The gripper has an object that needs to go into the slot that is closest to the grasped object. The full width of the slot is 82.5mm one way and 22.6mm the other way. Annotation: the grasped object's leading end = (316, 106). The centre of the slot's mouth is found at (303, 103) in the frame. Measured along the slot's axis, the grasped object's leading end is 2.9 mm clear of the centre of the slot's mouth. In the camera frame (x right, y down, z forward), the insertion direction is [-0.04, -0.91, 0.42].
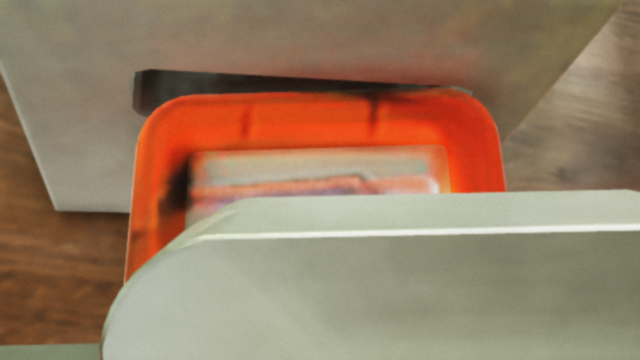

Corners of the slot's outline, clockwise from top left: (127, 67), (479, 88), (449, 132), (133, 118)
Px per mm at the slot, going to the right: 4.1
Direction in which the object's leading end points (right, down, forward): [-0.02, -0.91, 0.41]
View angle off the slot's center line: 59°
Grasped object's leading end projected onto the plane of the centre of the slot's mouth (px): (316, 95)

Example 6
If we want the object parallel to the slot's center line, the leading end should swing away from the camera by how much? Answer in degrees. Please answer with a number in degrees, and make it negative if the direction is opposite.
+1

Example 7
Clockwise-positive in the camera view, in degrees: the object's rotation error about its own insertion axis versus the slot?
-11°

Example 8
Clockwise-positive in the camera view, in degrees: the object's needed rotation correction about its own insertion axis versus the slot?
11°

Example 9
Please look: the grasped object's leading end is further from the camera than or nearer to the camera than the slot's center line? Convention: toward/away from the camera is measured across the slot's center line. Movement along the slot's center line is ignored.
Nearer

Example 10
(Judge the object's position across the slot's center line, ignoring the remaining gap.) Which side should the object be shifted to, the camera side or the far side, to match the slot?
The far side, 3 mm.
